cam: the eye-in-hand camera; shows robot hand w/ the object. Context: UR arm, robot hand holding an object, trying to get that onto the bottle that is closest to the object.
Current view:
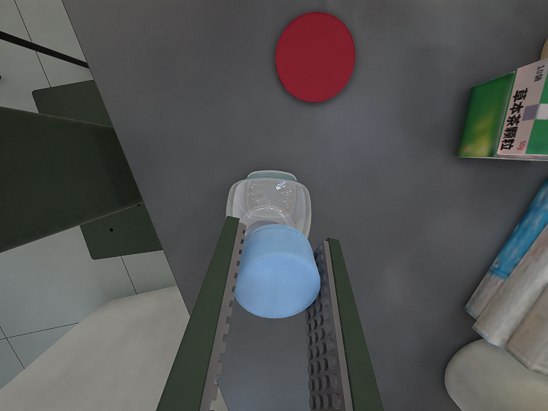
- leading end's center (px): [274, 255]
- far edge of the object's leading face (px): [271, 283]
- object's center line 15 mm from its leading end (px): [276, 281]
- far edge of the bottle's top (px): [265, 258]
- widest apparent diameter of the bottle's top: 56 px
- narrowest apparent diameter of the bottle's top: 52 px
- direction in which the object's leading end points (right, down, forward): [-0.05, -0.43, 0.90]
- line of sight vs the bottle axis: 19°
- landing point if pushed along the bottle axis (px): [274, 227]

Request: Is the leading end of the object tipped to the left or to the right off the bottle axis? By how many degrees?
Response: left, 4°

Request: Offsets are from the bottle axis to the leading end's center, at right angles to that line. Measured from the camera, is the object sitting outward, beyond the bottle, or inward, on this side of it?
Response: Inward

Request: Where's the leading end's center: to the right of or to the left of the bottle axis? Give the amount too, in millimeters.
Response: right, 4.4 mm

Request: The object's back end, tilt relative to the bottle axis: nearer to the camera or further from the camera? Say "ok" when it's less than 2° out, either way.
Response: further

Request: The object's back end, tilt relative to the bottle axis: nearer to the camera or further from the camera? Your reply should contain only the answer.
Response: further
